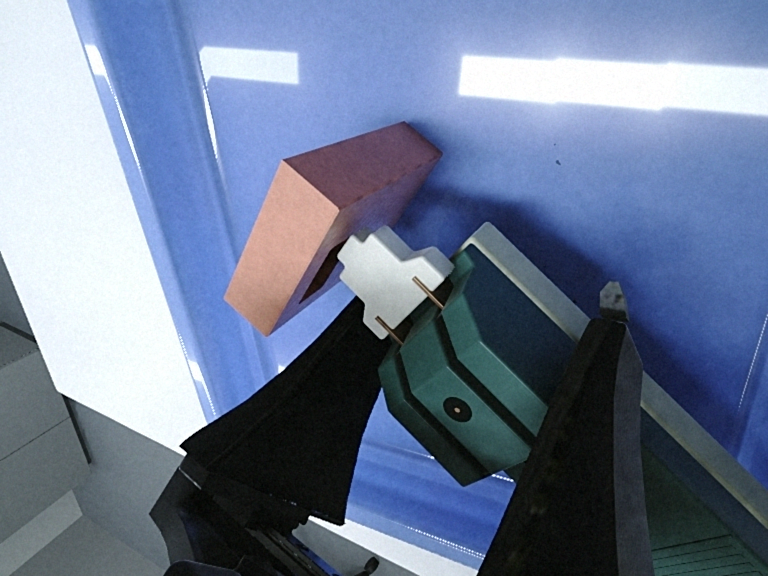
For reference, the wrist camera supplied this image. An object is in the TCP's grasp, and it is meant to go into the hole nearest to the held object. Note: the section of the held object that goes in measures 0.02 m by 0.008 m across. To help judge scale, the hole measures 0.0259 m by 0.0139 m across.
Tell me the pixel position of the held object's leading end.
(351, 240)

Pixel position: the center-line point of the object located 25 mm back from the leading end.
(414, 303)

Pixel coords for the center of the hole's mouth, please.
(326, 269)

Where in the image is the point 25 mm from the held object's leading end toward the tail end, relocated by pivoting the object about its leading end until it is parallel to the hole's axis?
(418, 299)

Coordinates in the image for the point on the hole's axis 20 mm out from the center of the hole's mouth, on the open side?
(375, 312)

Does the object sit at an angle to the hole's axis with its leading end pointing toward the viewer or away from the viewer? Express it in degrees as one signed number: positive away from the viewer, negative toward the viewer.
-2

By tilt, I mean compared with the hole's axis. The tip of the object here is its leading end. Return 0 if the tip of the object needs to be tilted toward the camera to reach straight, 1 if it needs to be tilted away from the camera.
1

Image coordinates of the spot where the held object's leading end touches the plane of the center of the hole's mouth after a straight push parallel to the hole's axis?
(345, 235)

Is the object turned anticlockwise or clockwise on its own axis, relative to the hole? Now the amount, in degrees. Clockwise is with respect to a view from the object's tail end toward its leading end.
3° anticlockwise

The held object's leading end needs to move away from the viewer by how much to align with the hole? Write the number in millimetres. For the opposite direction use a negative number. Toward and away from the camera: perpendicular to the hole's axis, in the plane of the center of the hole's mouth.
+11.0

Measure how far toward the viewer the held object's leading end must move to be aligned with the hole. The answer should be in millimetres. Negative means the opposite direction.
-11.0
